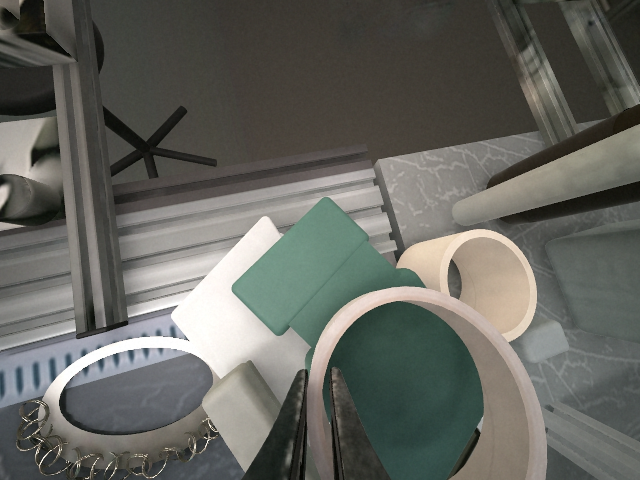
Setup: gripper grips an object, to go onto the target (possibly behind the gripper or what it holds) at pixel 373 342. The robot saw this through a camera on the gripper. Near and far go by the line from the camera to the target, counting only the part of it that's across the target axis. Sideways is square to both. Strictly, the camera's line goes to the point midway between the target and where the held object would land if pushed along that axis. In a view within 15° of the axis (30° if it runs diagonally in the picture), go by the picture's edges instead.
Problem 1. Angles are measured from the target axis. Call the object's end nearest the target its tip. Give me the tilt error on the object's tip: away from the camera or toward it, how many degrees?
Away from the camera, 11°

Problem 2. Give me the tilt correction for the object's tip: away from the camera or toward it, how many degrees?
Toward the camera, 11°

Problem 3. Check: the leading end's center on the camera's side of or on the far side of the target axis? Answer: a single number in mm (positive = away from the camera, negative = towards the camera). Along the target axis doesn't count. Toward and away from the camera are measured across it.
+16
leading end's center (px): [401, 383]
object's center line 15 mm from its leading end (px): [414, 397]
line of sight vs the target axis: 27 degrees
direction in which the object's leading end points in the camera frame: [0.01, 0.30, 0.95]
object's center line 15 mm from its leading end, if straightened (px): [419, 404]
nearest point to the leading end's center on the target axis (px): [383, 352]
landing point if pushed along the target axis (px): [389, 370]
